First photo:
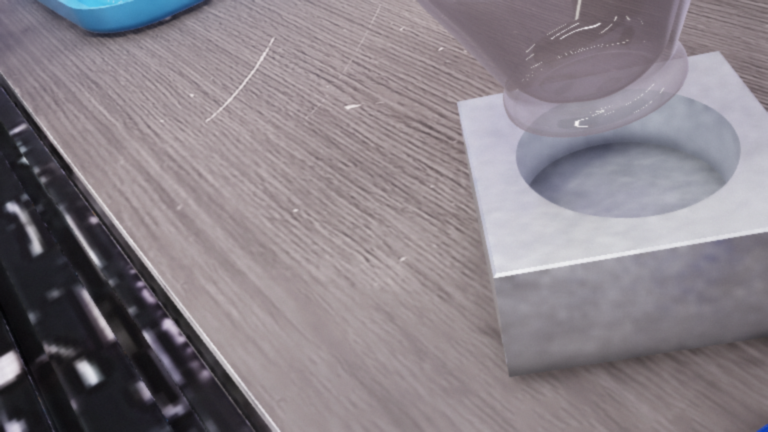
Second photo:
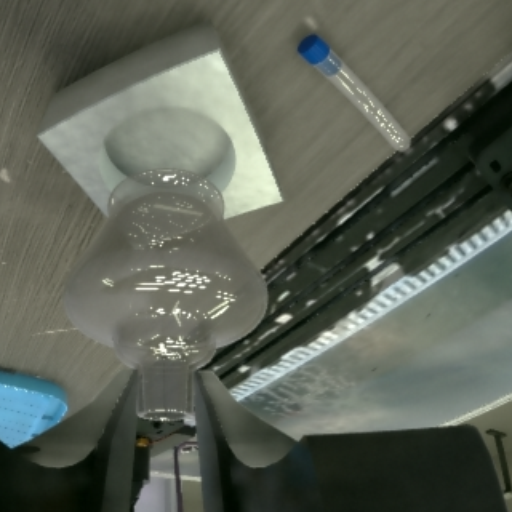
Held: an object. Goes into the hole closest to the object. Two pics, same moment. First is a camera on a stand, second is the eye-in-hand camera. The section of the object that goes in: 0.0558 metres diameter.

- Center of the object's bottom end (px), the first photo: [593, 88]
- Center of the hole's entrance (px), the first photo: [623, 147]
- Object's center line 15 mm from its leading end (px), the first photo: [582, 40]
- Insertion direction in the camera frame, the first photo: [0.20, 0.75, 0.63]
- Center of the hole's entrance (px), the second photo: [167, 164]
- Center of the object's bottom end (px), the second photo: [166, 205]
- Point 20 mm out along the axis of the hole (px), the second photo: [167, 192]
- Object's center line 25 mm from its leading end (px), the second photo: [165, 253]
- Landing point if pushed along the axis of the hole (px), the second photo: [166, 178]
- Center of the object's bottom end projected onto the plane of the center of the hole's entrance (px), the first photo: [595, 143]

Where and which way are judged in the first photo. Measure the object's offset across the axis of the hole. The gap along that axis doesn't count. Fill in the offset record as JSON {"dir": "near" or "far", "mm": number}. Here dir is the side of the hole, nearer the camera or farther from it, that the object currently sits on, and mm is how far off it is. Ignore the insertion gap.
{"dir": "far", "mm": 2.3}

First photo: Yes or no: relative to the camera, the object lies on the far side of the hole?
Yes

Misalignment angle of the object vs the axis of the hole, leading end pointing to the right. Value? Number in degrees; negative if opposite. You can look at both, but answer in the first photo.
10

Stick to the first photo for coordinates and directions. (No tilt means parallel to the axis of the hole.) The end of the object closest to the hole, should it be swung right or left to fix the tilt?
It should be swung left.

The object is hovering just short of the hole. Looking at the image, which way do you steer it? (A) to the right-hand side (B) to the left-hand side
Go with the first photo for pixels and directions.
A

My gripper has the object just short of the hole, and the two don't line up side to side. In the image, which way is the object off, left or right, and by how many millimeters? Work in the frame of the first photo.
Left, 7.9 mm

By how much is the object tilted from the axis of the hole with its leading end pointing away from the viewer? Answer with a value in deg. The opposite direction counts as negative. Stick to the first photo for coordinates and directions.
-3

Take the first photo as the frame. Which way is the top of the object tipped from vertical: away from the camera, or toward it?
away
